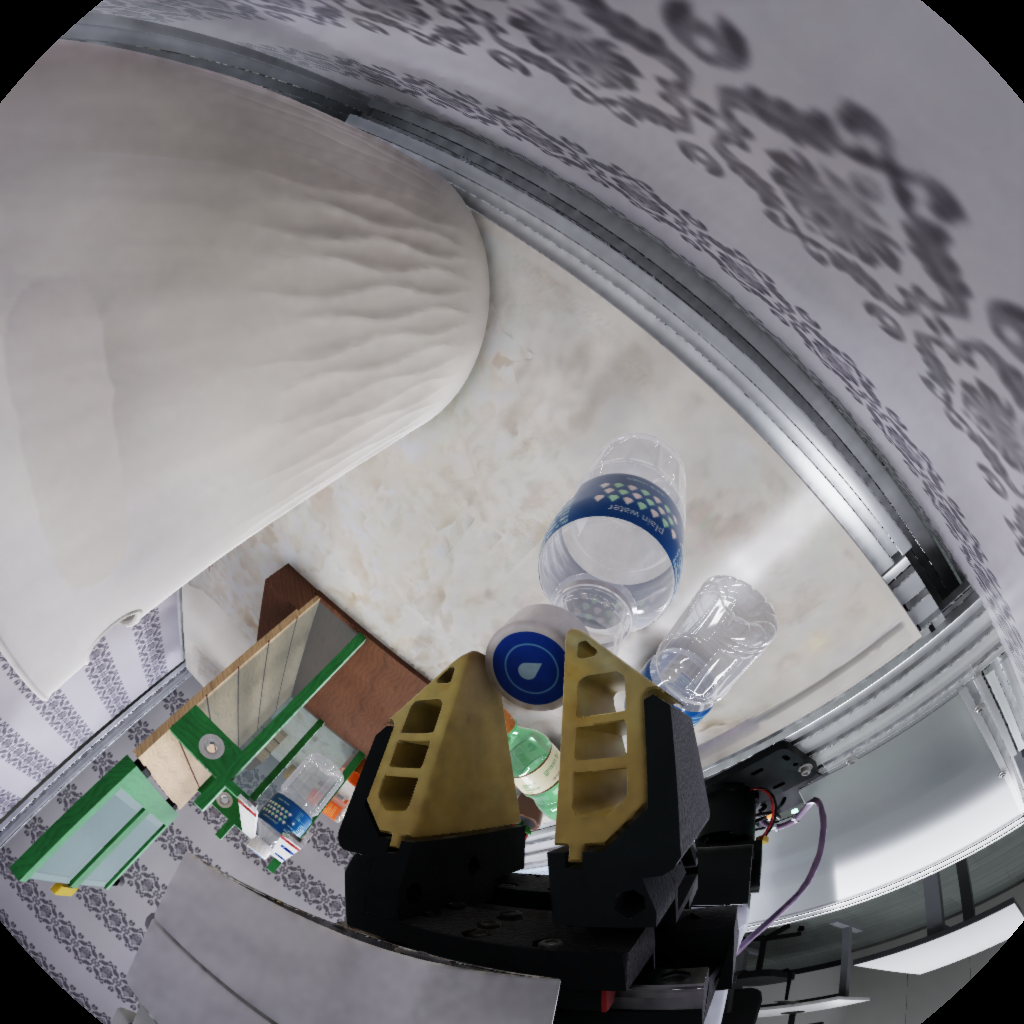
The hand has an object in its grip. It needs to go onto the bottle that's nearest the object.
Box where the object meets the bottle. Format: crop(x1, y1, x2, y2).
crop(460, 540, 660, 740)
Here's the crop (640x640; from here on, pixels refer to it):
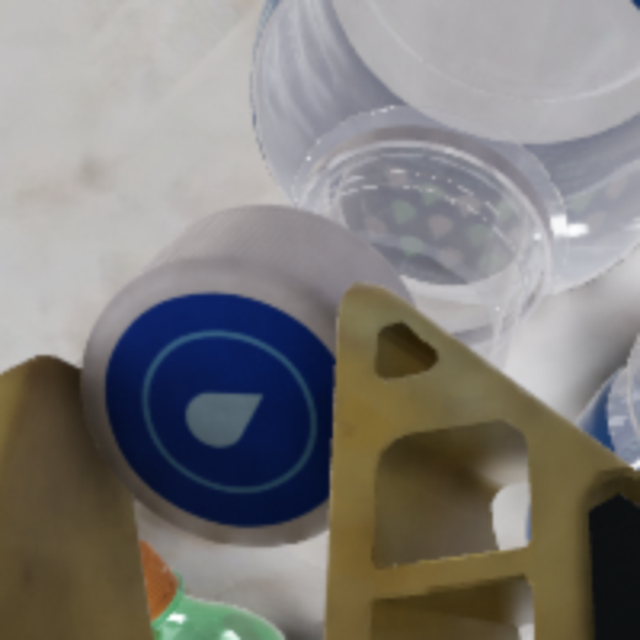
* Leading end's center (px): [276, 348]
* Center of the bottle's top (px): [389, 330]
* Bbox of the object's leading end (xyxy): [133, 203, 428, 482]
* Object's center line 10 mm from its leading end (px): [245, 390]
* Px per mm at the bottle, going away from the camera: 6.9
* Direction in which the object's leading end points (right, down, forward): [0.36, -0.13, 0.92]
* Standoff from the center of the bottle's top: 11 mm
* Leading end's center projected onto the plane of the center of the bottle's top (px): [309, 279]
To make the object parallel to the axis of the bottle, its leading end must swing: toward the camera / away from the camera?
Toward
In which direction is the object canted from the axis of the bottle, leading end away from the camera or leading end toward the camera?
Away
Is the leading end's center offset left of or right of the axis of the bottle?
Left
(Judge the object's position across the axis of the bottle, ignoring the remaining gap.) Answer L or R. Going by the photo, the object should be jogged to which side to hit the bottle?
R
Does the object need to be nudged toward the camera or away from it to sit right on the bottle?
Away from it
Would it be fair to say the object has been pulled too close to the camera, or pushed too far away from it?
pulled
